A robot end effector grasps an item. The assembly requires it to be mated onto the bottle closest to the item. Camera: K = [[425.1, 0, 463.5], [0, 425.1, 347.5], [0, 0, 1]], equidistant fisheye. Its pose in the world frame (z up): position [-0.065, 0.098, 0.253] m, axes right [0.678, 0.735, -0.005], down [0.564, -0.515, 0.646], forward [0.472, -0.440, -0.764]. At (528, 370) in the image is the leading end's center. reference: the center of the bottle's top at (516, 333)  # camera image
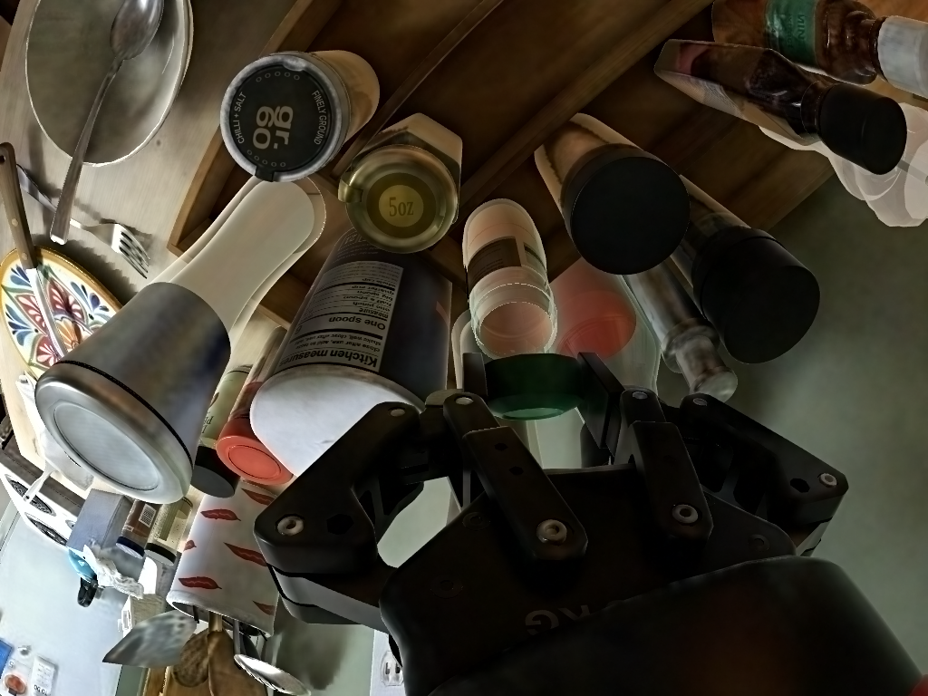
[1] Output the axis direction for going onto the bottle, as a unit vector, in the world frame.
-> [0.00, 0.00, -1.00]

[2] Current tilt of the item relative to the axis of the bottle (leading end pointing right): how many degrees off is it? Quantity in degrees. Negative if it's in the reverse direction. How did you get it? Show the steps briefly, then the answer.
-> Leading end at (528, 370)
10 mm back along its center line: (530, 395)
If it were straight, that would be at (531, 388)
The difference has a component of 1.9 px left
At about 2.66 px/mm, that's 1.9 / 2.66 = 0.7 mm
Its tail end leans asin(0.7 / 10) = 4° that way, so its leading end points right
Final answer: 4

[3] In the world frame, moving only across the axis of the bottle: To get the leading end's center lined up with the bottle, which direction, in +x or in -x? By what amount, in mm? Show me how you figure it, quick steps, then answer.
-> Move right ≈ -2.7 mm, along [0.51, 0.86, 0.00]
Move away from the camera ≈ -3.4 mm, along [0.86, -0.51, 0.00]
x: -2.7 × 0.51 + -3.4 × 0.86 = -4.3 mm
Final answer: 4.3 mm -x

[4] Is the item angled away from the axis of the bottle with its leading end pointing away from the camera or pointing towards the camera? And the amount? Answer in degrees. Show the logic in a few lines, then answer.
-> If it were straight, the item would be seen about 44° from end-on
It's seen about 74° from end-on
Its tail end leans 74 - 44 = 30° away from the camera, so its leading end points towards the camera
Final answer: 30° towards

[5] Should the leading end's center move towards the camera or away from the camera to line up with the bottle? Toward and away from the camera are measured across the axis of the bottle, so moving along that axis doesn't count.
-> Towards

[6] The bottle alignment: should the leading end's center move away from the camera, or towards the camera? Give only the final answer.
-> Towards
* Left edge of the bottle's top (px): (475, 339)
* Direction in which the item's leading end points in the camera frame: [-0.03, -0.94, 0.34]
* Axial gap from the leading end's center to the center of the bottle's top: 19.3 mm
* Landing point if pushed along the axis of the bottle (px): (523, 338)
